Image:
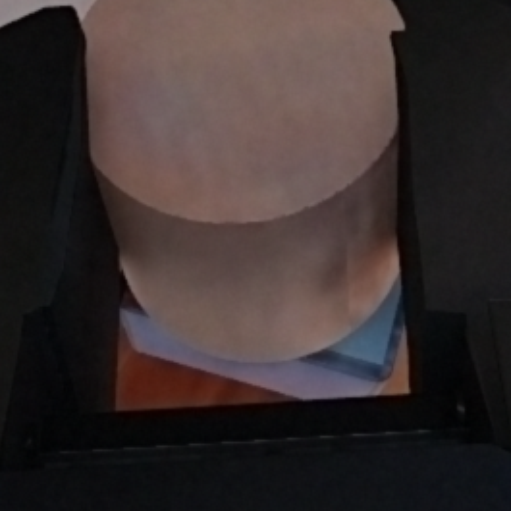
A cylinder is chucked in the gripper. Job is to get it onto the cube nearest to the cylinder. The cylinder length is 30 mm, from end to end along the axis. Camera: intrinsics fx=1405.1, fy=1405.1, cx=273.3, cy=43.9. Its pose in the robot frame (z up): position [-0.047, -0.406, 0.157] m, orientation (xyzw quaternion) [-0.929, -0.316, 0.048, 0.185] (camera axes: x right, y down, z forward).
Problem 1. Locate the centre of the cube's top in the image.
(287, 206)

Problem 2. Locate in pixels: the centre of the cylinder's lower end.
(262, 225)

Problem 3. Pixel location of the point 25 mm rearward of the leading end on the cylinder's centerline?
(242, 95)

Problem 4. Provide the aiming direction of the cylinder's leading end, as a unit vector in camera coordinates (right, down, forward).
[0.06, 0.56, 0.83]

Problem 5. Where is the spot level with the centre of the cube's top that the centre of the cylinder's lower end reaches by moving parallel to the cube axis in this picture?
(261, 241)

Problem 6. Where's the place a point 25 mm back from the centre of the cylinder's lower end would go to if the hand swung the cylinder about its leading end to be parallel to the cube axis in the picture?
(268, 150)

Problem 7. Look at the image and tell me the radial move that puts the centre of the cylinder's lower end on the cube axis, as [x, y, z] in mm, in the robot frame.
[-0.1, 4.7, 0.0]

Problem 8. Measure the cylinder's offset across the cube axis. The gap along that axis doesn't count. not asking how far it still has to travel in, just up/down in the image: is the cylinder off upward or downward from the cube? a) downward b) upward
a

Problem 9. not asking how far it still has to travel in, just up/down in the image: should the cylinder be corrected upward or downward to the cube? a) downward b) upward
b

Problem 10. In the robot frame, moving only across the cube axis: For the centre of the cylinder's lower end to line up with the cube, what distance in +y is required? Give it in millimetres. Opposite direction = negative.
+5

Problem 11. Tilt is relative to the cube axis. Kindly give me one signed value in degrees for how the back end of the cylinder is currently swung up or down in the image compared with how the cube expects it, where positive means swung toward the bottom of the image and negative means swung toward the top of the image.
-12°

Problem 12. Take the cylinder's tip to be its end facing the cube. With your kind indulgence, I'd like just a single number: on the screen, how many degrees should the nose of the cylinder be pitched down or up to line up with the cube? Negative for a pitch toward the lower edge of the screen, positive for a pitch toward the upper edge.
+12°

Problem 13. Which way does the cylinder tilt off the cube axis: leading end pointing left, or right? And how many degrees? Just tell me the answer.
Right, 5°

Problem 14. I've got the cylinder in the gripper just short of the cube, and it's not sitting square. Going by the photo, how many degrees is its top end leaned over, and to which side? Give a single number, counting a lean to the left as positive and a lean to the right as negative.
5°

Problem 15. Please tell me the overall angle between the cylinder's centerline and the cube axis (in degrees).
13°
